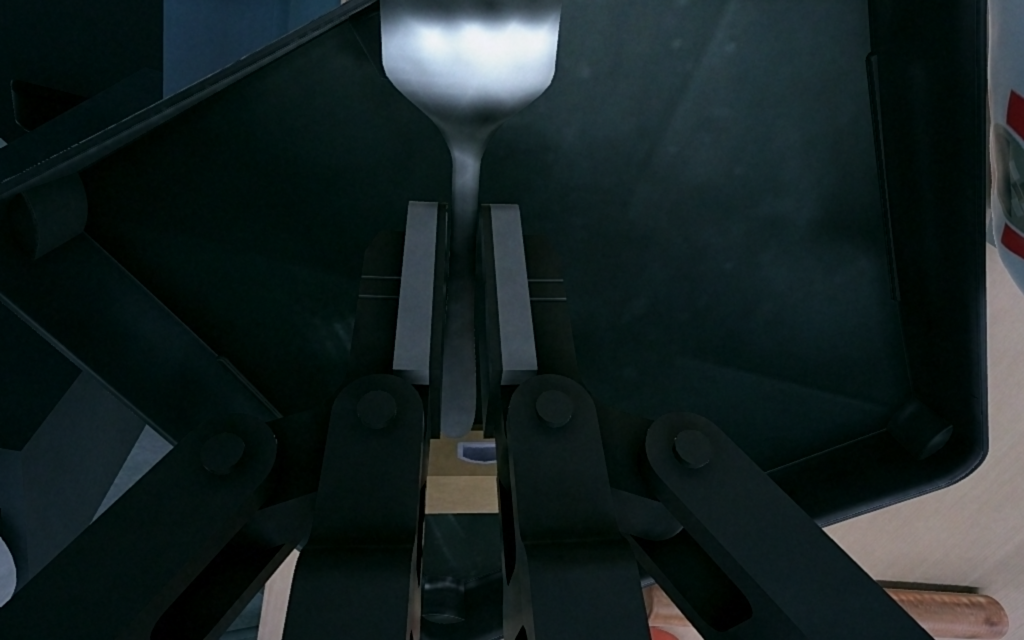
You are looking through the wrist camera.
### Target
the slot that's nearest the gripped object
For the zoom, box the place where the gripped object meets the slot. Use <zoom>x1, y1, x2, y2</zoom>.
<zoom>350, 360, 540, 550</zoom>
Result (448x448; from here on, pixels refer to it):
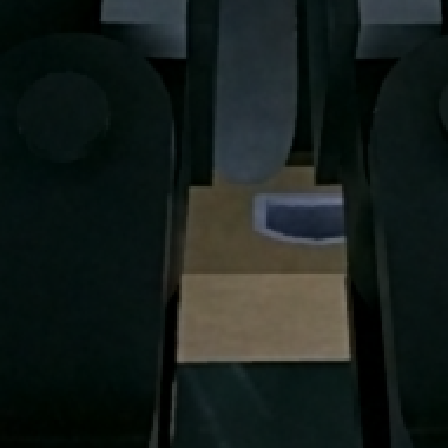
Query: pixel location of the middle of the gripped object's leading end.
(248, 178)
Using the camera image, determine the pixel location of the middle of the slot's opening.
(317, 219)
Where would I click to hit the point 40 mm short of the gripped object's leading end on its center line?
(255, 26)
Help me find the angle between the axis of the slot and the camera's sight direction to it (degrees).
22°
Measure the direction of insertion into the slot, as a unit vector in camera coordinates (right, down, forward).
[-0.11, 0.56, 0.82]
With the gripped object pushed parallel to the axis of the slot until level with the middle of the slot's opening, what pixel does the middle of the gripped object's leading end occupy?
(242, 241)
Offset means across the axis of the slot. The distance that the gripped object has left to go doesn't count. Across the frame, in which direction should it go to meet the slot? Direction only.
right
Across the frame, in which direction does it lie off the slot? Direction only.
left
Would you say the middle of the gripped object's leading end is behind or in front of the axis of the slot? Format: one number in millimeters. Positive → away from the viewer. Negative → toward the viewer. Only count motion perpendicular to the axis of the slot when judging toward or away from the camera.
-4.9
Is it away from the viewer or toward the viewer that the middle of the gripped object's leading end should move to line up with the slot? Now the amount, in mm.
away, 4.9 mm
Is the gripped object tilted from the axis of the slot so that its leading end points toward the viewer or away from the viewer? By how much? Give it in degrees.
0°
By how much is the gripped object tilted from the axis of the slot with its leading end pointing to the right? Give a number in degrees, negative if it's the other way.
1
